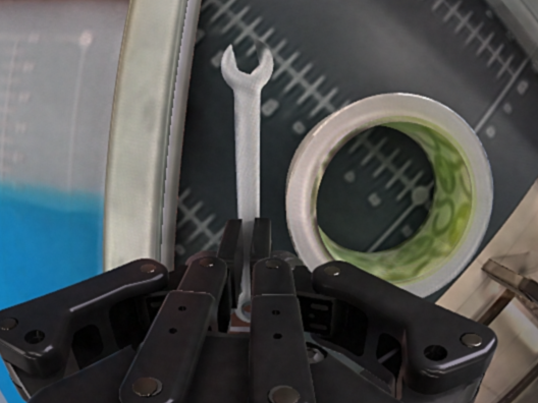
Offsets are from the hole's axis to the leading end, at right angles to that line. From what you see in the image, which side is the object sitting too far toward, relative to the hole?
The right
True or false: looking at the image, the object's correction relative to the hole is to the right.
False
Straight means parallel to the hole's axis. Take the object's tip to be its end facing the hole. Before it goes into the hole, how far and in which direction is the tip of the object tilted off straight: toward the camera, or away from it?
10° away from the camera
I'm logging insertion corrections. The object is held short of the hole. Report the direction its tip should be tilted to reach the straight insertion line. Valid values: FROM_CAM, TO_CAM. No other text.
TO_CAM
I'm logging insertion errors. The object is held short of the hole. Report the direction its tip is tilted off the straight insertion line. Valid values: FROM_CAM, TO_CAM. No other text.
FROM_CAM
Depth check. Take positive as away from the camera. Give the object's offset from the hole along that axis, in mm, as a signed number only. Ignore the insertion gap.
-11
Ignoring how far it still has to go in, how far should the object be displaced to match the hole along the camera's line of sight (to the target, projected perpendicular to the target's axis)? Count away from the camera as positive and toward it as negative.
+11 mm
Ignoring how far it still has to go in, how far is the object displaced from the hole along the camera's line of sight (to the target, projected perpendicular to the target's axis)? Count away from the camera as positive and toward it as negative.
-11 mm
